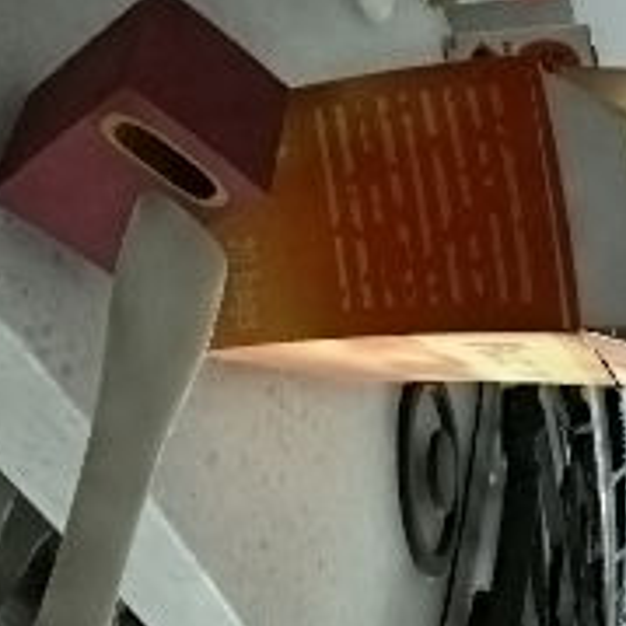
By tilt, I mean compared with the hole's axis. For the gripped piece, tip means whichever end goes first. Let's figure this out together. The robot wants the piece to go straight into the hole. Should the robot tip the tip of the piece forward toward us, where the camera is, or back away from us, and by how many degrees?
Forward toward us, 14 degrees.
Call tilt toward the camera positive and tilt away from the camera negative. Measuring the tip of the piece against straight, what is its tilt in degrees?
-14°
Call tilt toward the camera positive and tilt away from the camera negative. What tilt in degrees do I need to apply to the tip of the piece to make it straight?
+14°
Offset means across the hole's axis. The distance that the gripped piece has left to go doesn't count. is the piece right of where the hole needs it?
yes
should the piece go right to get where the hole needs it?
no
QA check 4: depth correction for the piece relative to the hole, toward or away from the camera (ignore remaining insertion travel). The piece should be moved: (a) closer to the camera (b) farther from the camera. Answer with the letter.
a
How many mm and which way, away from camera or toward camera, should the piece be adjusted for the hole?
7.0 mm toward the camera.
